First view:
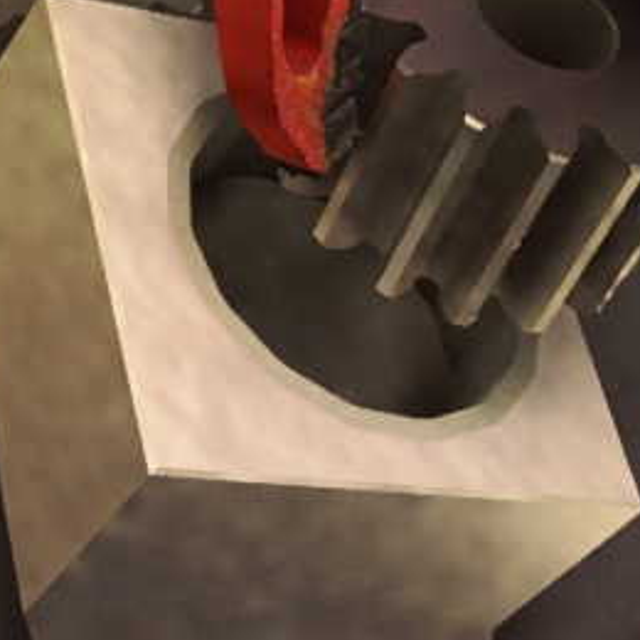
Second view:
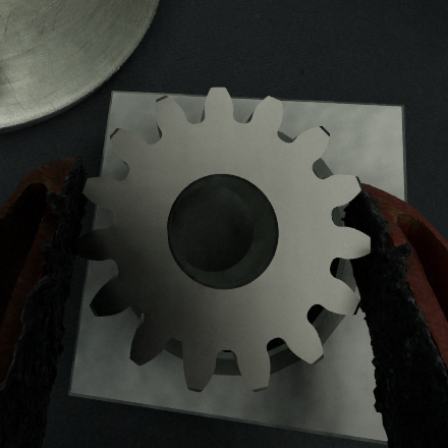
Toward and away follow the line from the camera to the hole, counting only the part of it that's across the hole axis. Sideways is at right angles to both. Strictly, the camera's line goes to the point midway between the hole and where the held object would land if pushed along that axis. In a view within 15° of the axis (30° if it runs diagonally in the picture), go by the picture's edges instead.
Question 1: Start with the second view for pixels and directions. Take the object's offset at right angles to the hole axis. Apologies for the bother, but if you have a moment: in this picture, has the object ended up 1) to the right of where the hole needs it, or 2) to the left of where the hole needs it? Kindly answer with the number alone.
2

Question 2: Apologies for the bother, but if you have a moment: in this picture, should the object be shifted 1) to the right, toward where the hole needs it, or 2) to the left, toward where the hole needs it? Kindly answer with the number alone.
1

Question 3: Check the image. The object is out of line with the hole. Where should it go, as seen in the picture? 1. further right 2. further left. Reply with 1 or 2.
1

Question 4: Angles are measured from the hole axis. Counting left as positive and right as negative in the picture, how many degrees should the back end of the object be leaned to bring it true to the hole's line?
8.9°

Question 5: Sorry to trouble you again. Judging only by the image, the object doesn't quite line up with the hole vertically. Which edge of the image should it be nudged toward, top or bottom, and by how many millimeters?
Bottom, 1 mm

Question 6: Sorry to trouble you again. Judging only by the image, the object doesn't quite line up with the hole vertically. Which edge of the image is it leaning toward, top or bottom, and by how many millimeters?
Top, 1 mm

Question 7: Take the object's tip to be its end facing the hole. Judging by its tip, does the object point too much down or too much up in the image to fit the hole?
up

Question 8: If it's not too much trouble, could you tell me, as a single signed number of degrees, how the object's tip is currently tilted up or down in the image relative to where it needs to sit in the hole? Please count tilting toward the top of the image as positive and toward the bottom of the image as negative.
+6.9°

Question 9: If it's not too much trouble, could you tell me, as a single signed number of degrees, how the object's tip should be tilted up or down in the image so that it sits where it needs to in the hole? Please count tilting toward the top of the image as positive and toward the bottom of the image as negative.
-6.9°
